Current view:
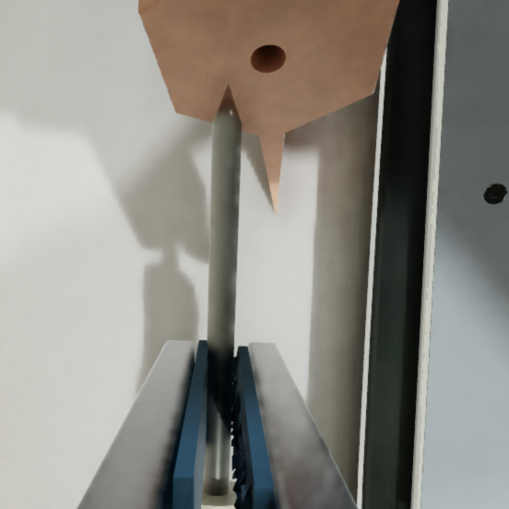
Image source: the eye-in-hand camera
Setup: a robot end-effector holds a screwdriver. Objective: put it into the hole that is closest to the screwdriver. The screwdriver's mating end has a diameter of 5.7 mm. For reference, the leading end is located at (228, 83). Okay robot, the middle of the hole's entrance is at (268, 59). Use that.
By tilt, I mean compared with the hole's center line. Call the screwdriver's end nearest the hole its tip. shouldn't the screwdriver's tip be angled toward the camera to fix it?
no

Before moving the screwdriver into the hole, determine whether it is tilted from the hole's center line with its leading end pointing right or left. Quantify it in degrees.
right, 1 degree

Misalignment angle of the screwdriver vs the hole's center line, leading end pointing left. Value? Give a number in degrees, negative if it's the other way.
-1
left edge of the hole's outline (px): (250, 59)
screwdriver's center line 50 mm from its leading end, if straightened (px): (219, 355)
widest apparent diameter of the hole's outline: 36 px
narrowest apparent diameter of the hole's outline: 27 px
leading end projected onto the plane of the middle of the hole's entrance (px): (229, 59)
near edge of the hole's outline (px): (269, 44)
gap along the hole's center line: 4 mm
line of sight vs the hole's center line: 52 degrees
